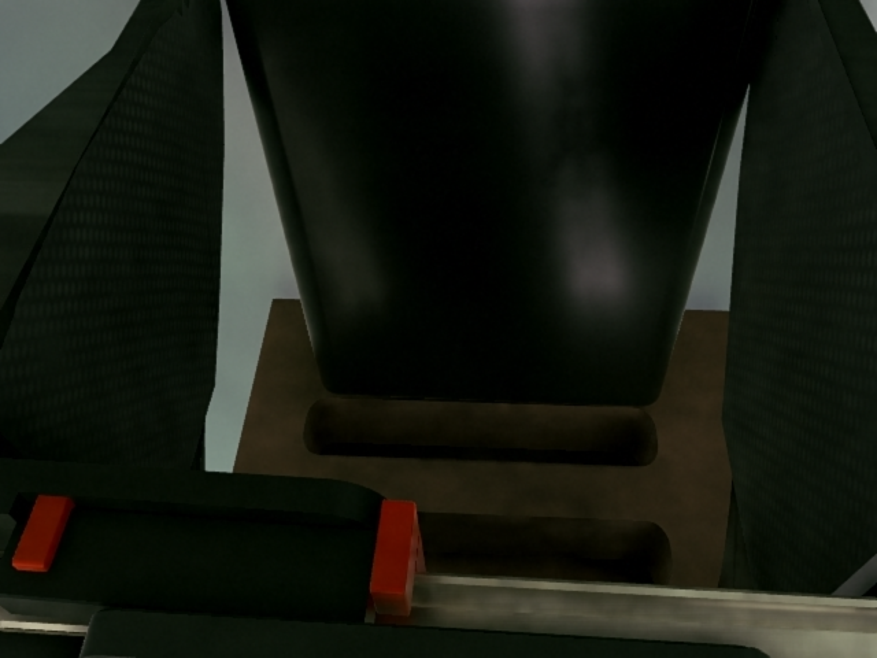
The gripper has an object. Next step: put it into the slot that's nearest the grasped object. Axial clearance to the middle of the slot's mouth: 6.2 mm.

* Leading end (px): (488, 387)
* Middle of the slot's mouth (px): (479, 431)
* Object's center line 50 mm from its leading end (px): (490, 225)
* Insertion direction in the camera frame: [0.02, 0.63, 0.78]
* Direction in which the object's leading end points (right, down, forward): [0.04, 0.63, 0.78]
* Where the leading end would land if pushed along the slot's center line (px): (487, 403)
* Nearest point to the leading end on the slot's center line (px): (479, 415)
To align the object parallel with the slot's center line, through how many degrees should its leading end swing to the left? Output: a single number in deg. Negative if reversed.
+0.9
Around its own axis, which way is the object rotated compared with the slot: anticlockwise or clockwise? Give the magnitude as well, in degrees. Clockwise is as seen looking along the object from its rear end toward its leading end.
Clockwise, 1.1°
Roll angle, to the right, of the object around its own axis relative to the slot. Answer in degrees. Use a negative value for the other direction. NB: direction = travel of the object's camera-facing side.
-1.1
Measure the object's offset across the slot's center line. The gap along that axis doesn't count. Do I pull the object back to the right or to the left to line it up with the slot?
left
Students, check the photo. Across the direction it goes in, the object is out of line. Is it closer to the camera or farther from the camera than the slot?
Farther
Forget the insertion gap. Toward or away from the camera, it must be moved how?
Toward the camera
